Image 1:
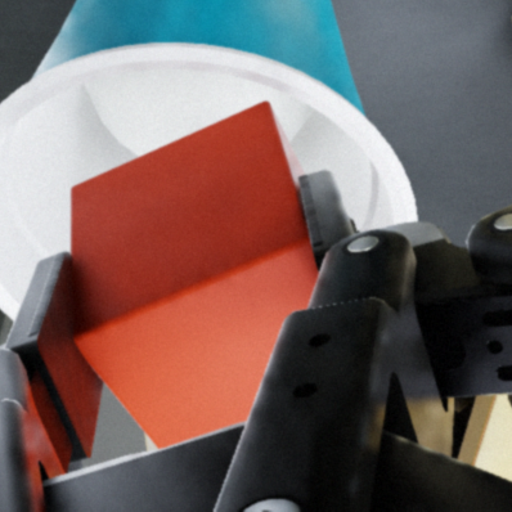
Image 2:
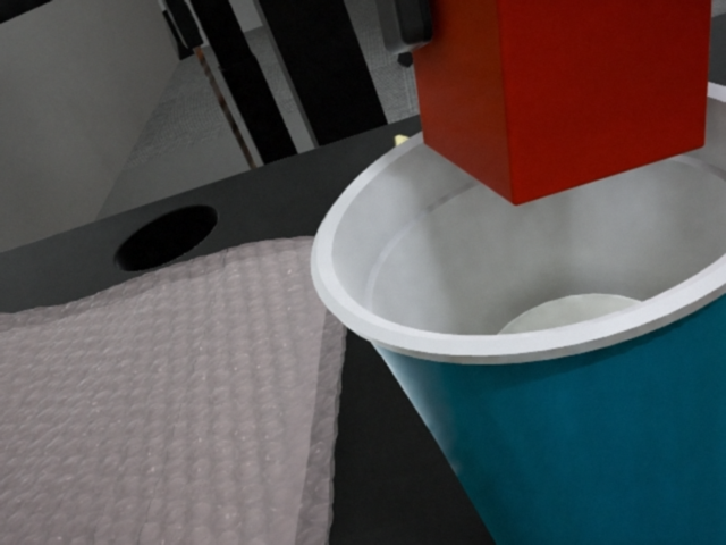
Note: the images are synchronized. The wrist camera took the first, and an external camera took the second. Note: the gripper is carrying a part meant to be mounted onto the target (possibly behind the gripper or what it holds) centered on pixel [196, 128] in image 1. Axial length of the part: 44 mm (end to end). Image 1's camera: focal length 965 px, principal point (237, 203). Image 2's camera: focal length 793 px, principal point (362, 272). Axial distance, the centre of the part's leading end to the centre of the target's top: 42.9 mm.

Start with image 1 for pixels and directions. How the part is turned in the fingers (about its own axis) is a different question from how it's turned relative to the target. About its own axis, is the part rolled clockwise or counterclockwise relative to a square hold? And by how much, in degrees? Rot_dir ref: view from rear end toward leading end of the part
7 degrees counterclockwise
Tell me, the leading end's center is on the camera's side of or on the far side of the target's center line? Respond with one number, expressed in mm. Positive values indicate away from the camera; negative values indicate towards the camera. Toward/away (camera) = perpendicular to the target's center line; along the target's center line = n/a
-10
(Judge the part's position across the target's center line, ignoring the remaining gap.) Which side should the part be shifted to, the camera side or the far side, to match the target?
The far side, 10 mm.
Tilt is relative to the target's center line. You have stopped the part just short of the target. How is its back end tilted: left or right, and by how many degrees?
Right, 9°
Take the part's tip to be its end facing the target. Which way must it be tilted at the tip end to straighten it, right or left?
right
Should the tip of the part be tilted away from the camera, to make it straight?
No
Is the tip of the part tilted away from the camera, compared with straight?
Yes
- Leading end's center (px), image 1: (212, 218)
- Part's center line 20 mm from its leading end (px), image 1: (223, 281)
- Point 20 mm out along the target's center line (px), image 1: (190, 180)
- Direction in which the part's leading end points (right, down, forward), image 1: [-0.13, -0.60, 0.79]
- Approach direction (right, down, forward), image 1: [0.03, -0.67, 0.74]
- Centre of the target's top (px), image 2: (569, 326)
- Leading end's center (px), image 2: (553, 146)
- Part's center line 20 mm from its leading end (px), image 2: (549, 55)
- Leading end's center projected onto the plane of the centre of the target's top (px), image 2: (588, 297)
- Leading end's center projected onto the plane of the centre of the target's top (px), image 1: (221, 98)
